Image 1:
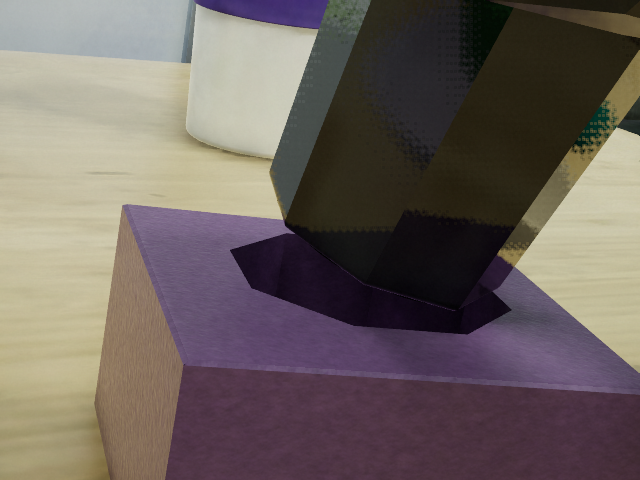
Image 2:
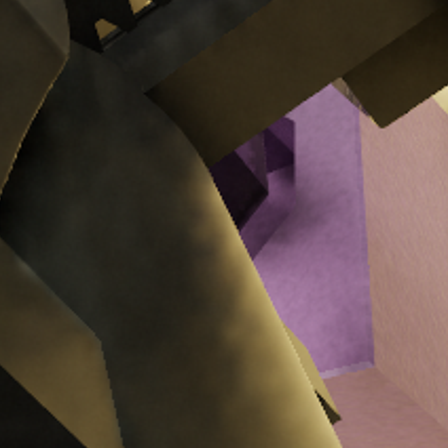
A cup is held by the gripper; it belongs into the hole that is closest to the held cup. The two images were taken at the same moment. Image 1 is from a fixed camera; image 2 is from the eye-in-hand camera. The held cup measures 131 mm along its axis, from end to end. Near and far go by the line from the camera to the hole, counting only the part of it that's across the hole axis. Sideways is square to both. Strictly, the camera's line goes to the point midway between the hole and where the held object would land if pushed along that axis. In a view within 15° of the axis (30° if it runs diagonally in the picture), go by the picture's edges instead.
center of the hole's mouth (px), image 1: (369, 279)
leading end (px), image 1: (381, 235)
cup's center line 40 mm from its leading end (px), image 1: (469, 70)
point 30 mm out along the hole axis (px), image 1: (397, 142)
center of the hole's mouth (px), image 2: (185, 204)
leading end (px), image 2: (159, 179)
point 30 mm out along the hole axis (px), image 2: (98, 129)
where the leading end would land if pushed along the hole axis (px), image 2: (187, 204)
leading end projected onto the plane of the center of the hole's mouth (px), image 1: (372, 280)
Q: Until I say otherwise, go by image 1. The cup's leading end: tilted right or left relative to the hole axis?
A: left
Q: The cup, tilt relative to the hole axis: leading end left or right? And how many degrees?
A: left, 15.4 deg
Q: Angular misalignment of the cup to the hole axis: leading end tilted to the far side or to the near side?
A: far side
